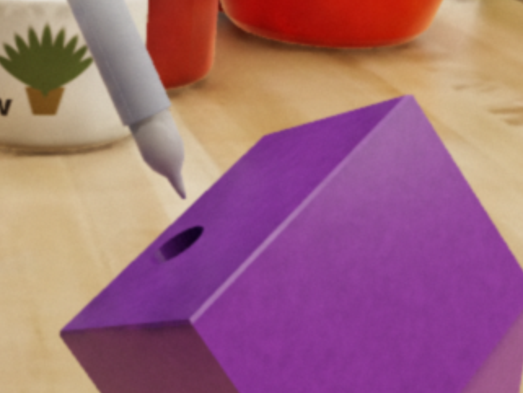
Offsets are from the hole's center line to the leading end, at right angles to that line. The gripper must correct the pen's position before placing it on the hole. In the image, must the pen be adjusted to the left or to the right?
To the left
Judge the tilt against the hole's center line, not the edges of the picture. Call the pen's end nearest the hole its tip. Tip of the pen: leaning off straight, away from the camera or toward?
Toward
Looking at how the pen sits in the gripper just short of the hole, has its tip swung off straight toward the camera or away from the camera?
Its tip has swung 5.8° toward the camera.
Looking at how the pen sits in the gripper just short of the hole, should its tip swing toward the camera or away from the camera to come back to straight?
Its tip should swing 5.8° away from the camera.
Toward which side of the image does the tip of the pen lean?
Left
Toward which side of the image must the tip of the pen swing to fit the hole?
Right
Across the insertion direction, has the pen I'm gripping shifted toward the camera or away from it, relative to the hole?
It has shifted toward the camera.
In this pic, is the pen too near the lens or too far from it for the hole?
Too near
